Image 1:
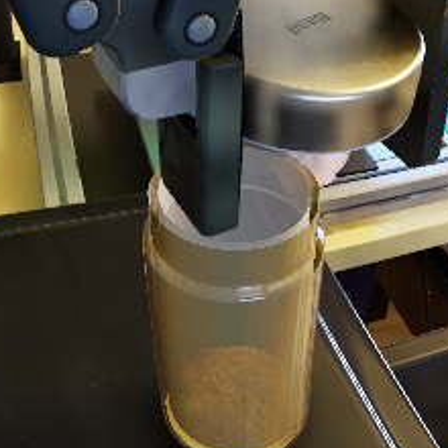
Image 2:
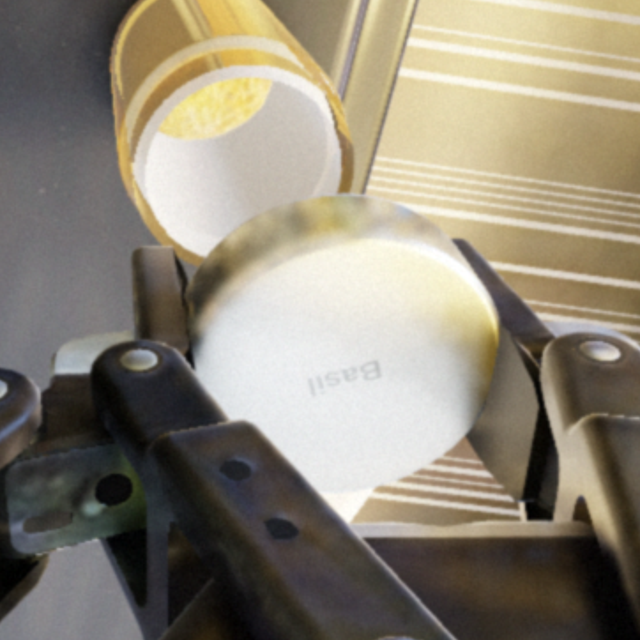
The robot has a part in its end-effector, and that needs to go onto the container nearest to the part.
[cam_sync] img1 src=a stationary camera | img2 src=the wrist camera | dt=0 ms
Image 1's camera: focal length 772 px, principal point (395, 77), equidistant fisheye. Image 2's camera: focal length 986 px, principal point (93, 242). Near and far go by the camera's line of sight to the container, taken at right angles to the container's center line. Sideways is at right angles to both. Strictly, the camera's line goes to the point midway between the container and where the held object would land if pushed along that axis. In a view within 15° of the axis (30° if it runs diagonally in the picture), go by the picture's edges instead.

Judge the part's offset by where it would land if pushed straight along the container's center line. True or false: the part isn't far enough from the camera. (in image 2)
False
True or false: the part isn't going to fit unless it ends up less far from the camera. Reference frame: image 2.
True
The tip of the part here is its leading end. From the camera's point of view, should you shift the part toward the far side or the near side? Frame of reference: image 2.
The near side
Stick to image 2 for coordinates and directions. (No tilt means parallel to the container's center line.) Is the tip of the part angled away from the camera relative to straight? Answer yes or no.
no
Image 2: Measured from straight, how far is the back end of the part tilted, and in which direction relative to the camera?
4.2°, away from the camera
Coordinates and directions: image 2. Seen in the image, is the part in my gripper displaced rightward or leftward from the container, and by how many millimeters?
Rightward, 2.0 mm
